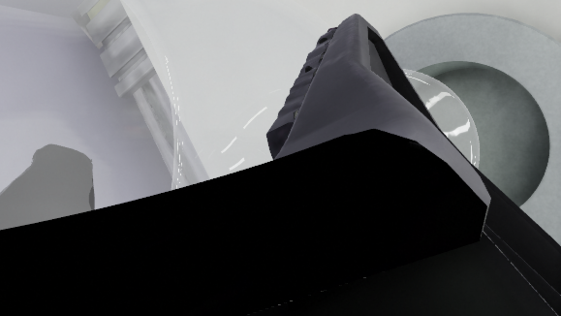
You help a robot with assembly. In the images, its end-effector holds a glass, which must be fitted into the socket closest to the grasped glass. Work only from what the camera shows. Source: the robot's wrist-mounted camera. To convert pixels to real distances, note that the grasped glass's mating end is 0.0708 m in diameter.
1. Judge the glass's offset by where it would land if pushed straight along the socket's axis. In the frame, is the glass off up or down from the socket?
down
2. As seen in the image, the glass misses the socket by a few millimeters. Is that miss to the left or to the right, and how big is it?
To the left, 22.1 mm
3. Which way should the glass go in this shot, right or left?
It should go right.
